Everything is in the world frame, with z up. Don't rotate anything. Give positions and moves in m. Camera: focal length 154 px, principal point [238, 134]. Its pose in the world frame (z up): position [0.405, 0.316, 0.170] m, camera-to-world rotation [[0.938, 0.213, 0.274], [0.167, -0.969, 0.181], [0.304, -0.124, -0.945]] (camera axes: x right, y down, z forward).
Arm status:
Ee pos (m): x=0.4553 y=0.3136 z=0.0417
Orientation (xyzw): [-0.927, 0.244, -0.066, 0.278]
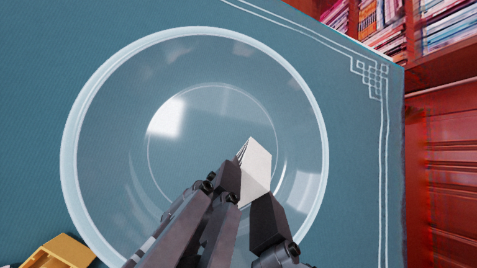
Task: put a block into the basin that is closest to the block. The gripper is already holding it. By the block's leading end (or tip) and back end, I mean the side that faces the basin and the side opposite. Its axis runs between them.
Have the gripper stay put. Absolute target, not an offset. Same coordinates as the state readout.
x=0.4553 y=0.3136 z=0.0417
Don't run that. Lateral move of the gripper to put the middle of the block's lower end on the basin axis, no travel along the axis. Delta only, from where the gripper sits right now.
x=-0.0145 y=0.0209 z=0.0000
